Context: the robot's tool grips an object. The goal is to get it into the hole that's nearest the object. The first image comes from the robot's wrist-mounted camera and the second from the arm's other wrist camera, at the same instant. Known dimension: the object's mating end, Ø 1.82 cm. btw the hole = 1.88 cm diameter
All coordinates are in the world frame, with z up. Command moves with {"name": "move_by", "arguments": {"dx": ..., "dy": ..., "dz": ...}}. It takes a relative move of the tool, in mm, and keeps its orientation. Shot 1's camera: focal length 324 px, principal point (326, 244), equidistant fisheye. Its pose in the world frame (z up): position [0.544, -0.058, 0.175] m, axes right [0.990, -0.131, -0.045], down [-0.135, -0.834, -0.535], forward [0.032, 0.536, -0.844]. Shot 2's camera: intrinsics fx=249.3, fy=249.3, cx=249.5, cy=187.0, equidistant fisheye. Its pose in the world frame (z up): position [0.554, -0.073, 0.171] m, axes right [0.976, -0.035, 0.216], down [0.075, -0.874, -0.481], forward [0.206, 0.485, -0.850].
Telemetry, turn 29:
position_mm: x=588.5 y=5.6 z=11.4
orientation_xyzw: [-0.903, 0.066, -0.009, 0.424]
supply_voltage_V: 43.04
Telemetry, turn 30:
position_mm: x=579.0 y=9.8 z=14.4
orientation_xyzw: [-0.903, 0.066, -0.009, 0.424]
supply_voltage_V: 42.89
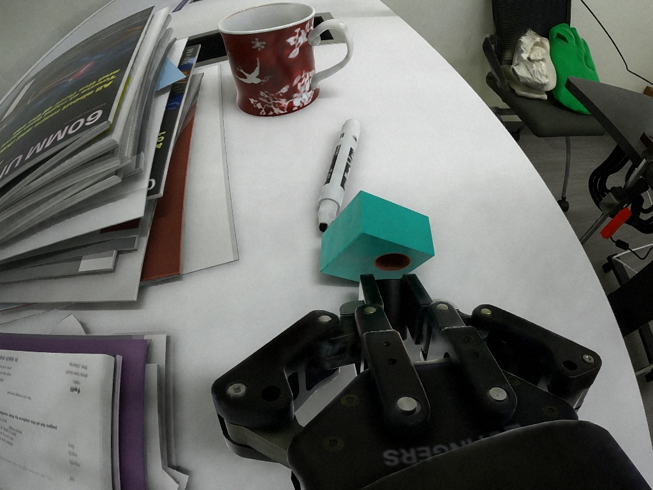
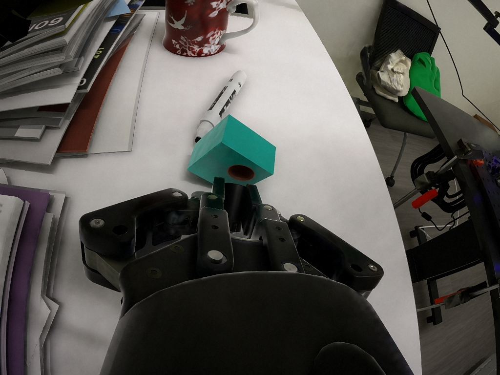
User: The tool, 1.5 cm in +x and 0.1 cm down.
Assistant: {"name": "move_by", "arguments": {"dx": 15.0, "dy": 0.0, "dz": -1.0}}
